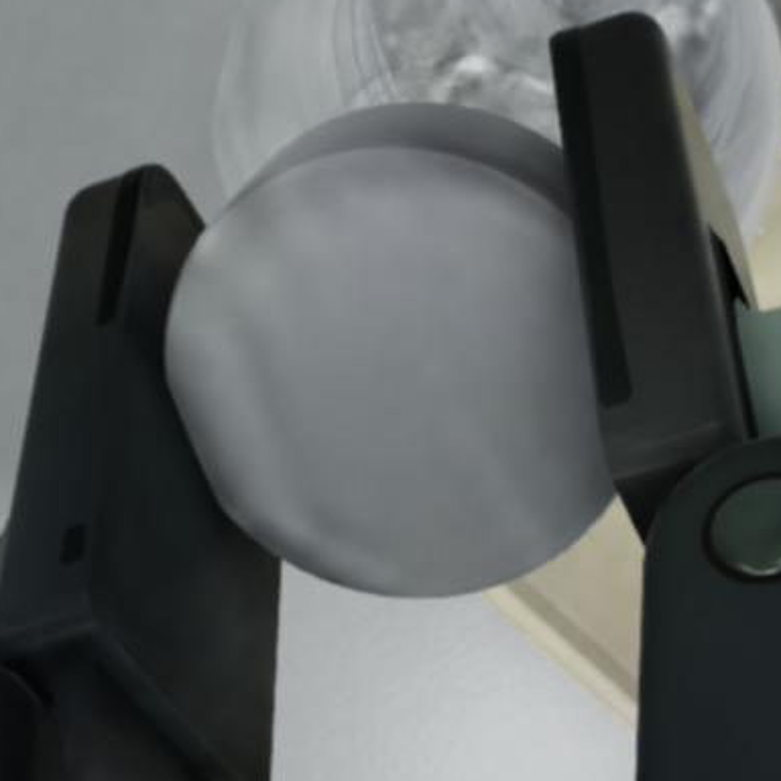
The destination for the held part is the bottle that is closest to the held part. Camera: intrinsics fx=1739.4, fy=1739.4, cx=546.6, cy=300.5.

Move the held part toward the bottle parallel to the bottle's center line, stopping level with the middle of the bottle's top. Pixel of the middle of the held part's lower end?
[470, 230]
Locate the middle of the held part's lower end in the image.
[431, 318]
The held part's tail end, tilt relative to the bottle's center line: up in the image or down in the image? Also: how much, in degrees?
Down, 3°
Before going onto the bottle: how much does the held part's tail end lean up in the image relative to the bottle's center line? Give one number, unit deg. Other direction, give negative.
-3
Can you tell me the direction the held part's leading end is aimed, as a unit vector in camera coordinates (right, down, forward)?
[0.08, -0.32, 0.94]
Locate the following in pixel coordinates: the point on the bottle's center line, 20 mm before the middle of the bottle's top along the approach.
[413, 292]
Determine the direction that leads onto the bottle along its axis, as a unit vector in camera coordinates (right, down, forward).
[0.06, -0.27, 0.96]
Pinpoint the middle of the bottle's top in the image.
[447, 225]
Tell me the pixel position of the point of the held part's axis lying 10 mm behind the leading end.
[407, 373]
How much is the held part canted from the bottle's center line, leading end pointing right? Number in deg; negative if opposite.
1
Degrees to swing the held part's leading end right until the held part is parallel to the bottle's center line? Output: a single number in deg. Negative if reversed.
-1
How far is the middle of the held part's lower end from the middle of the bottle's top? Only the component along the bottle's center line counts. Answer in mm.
Hard to tell from nearly end-on: probably 18 to 33 mm. A look from the side would settle it.
